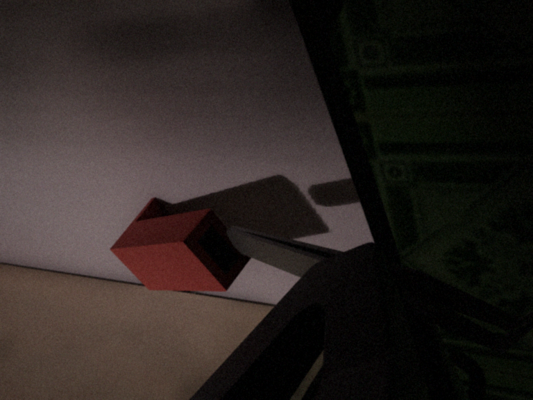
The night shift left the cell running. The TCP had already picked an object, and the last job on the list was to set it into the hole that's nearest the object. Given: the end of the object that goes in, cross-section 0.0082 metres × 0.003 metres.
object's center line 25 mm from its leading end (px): [273, 251]

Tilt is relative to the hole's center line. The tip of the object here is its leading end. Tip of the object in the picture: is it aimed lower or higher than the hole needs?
higher

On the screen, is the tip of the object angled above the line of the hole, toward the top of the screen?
Yes

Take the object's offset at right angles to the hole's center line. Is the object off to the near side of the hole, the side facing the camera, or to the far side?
far

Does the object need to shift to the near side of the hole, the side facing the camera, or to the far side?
near
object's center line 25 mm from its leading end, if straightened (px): [292, 232]

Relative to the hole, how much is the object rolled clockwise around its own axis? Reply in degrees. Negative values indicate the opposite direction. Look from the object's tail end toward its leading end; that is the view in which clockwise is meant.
9.3

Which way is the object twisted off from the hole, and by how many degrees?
Clockwise, 9.3°
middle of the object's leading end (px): [233, 238]

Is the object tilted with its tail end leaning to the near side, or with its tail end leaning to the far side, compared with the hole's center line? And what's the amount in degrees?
13.2° to the near side

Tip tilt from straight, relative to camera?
13.2° away from the camera.
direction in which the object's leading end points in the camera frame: [-0.44, -0.07, 0.90]
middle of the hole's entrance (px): [218, 249]

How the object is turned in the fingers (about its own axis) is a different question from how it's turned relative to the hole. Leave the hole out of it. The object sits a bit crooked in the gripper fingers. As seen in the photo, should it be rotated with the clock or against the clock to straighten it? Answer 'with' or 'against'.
against

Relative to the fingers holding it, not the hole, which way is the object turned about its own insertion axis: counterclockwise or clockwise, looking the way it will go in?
Clockwise
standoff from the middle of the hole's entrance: 3 mm
